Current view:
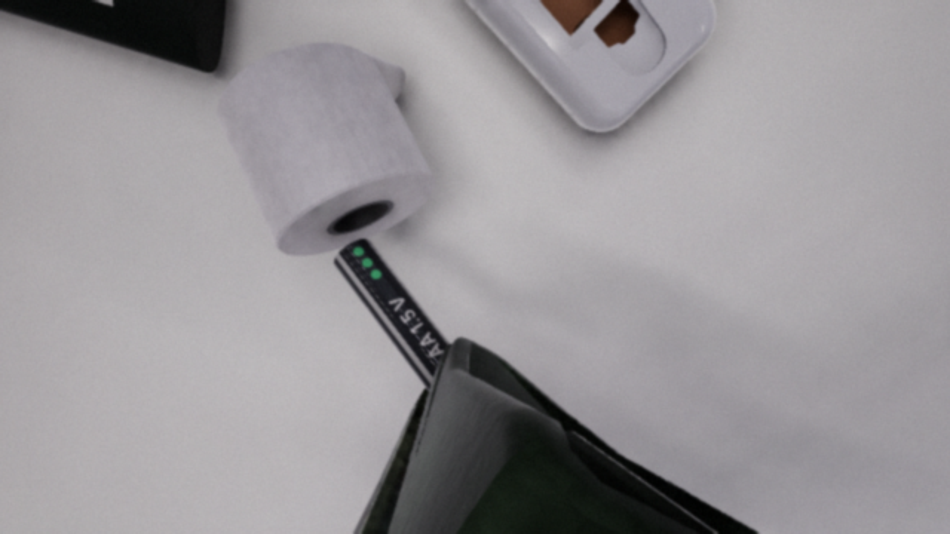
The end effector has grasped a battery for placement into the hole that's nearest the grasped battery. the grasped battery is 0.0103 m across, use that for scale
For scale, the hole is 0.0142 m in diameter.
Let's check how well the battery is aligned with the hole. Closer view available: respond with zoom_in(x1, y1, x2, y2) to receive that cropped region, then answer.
zoom_in(180, 130, 460, 410)
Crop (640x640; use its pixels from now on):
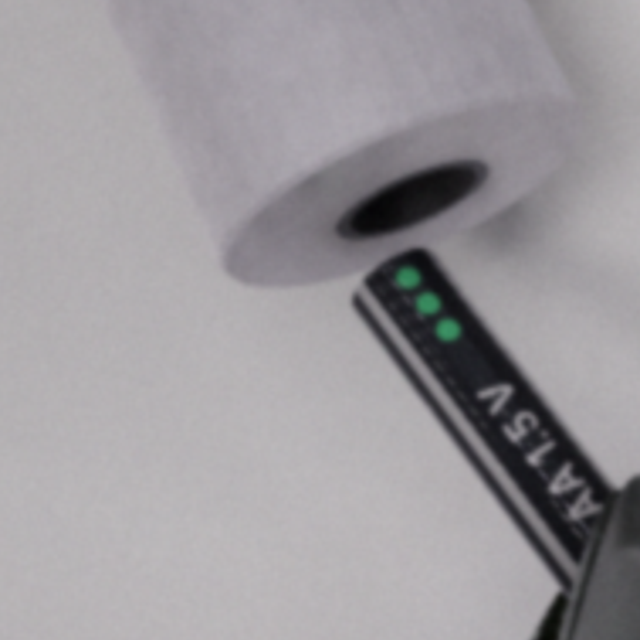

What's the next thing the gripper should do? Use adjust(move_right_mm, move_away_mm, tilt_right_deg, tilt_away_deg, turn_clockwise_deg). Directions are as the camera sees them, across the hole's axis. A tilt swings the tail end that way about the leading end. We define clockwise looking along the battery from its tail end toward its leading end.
adjust(5.6, -2.4, -11, 9, 0)

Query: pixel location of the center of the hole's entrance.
[414, 201]

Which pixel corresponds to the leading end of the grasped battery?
[391, 276]

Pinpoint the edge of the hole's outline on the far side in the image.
[421, 219]

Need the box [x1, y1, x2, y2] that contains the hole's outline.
[350, 167, 476, 233]

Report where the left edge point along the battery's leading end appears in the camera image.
[349, 304]

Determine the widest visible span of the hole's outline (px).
136

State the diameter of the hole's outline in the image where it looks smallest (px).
41

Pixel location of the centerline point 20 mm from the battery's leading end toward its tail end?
[501, 422]

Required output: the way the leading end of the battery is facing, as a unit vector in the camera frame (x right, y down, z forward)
[-0.63, -0.75, 0.21]

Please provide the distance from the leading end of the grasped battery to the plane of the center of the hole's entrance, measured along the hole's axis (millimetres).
6

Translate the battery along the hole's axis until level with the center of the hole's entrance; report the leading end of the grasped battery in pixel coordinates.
[368, 228]

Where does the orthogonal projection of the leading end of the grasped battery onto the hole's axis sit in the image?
[438, 249]
